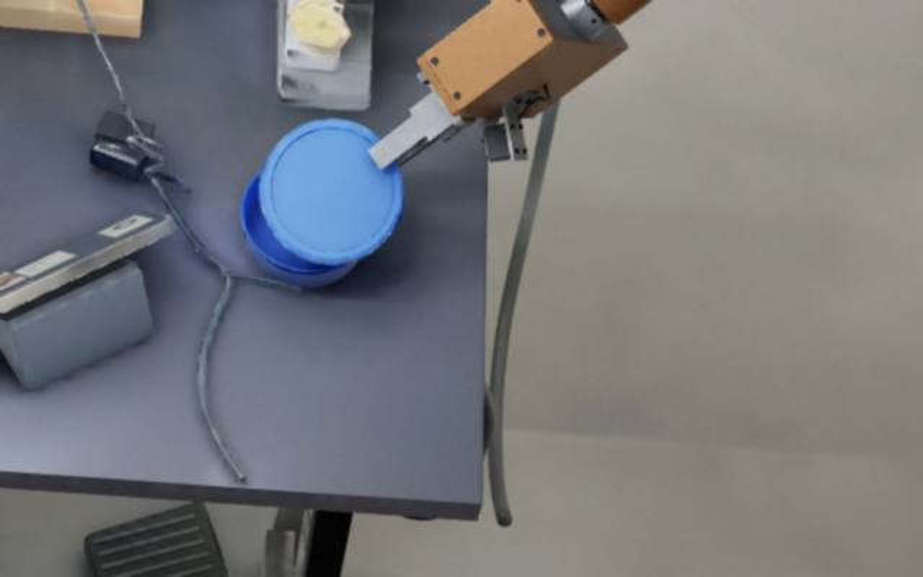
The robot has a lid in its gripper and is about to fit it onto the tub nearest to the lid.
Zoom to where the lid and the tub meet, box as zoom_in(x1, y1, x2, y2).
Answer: zoom_in(180, 90, 450, 360)
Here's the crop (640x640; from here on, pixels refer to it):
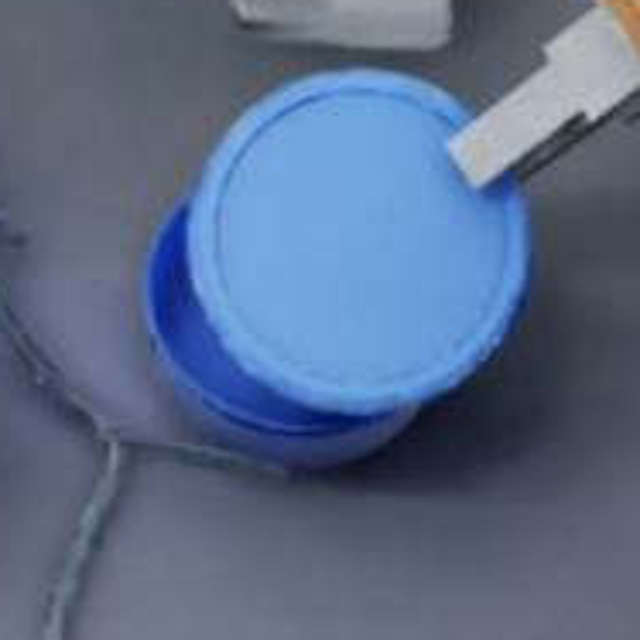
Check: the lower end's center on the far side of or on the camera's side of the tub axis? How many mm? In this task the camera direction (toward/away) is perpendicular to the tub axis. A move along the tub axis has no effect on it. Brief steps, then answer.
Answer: Lower end at (358, 245), tub at (301, 290)
Gap along the axis ≈ 23.0 mm
Pushed straight on, it lands at (351, 287)
Its miss has a component of 10.0 px away from the camera
Scale that way ≈ 3.06 px/mm
Offset = 10.0 / 3.06 = 3.3 mm
Final answer: Far side, 3.3 mm
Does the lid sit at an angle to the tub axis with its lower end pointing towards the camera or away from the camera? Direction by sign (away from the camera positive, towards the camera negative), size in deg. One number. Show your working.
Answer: Lower end at (358, 245)
10 mm back along its center line: (361, 232)
If it were straight, that would be at (361, 226)
The difference has a component of 5.8 px towards the camera
At about 3.08 px/mm, that's 5.8 / 3.08 = 1.9 mm
Its tail end leans asin(1.9 / 10) = 11° that way, so its lower end points away from the camera
Final answer: 11
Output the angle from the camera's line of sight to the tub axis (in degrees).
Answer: 31 degrees
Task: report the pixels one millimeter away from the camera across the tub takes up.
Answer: 3.1
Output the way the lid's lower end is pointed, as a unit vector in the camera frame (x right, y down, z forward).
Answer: [-0.12, 0.32, 0.94]
